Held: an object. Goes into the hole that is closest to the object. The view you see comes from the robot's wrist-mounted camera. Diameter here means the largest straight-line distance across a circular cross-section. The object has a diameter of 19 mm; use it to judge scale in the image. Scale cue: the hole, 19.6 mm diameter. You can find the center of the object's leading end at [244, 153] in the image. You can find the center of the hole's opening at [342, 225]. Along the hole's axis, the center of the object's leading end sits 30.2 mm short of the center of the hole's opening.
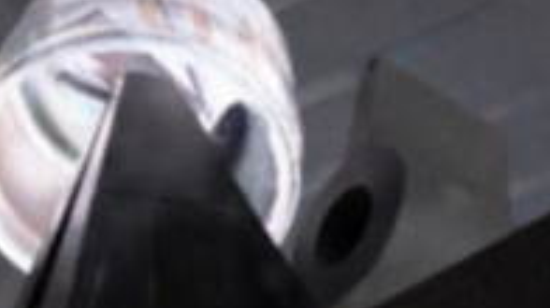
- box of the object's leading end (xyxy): [220, 108, 270, 198]
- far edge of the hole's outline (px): [324, 215]
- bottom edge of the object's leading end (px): [225, 197]
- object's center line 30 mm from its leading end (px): [105, 94]
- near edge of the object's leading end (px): [262, 162]
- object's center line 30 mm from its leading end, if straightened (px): [111, 79]
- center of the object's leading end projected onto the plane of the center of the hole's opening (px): [367, 221]
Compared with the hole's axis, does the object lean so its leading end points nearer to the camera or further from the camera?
further
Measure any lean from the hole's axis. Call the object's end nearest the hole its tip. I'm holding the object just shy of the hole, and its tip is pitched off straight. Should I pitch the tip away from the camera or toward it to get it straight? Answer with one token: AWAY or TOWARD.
TOWARD
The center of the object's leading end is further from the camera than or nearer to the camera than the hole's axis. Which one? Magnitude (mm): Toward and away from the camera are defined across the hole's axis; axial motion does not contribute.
nearer, 8.7 mm
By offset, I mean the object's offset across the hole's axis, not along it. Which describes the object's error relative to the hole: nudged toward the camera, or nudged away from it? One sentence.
It's nudged toward the camera.
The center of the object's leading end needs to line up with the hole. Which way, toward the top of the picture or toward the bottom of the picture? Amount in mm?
down, 3.3 mm
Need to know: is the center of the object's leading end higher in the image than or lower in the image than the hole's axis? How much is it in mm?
higher, 3.3 mm
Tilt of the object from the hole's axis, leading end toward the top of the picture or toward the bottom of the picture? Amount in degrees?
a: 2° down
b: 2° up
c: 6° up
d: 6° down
c
